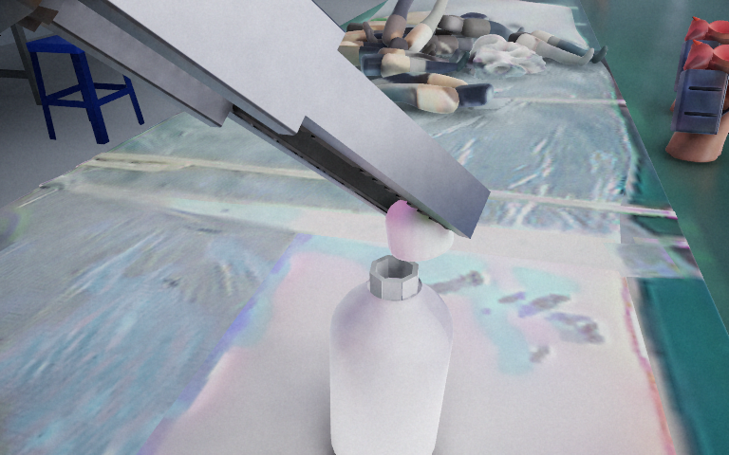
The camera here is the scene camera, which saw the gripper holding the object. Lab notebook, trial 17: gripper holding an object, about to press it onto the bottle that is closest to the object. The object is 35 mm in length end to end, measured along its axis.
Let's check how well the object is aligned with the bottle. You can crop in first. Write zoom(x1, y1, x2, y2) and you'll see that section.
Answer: zoom(330, 120, 500, 290)
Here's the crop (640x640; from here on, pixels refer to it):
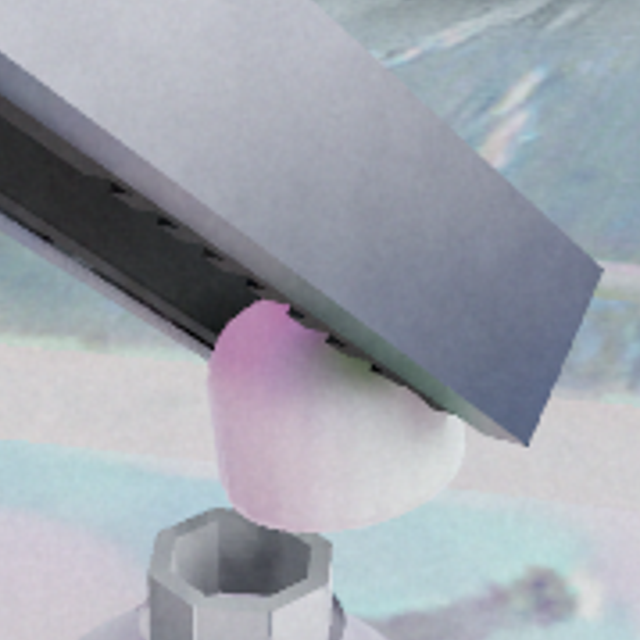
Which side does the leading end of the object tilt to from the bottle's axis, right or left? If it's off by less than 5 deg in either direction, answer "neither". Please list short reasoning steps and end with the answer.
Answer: Leading end at [342, 472]
10 mm back along its center line: [325, 348]
If it were straight, that would be at [347, 343]
The difference has a component of 22.4 px left
At about 15.32 px/mm, that's 22.4 / 15.32 = 1.5 mm
Its rear end leans asin(1.5 / 10) = 9° that way, so its leading end points right
So: right
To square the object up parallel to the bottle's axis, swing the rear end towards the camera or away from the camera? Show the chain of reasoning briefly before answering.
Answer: Leading end at [342, 472]
10 mm back along its center line: [325, 348]
If it were straight, that would be at [347, 343]
The difference has a component of 3.9 px towards the camera
At about 7.21 px/mm, that's 3.9 / 7.21 = 0.5 mm
Its rear end leans asin(0.5 / 10) = 3° that way, so its leading end points away from the camera
So: away
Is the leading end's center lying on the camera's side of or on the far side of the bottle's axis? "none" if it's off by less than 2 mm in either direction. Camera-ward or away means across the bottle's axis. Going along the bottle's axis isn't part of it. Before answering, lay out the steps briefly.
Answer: Leading end at [342, 472], bottle at [240, 557]
Gap along the axis ≈ 3.1 mm
Pushed straight on, it lands at [341, 511]
Its miss has a component of 48.9 px away from the camera
Scale that way ≈ 8.18 px/mm
Offset = 48.9 / 8.18 = 6.0 mm
So: far side
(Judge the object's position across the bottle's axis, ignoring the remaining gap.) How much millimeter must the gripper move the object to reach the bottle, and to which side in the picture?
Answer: 6.8 mm to the left
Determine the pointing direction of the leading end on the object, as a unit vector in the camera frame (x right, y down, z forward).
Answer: [0.17, 0.83, 0.53]
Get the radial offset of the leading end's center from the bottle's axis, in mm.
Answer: 9.0
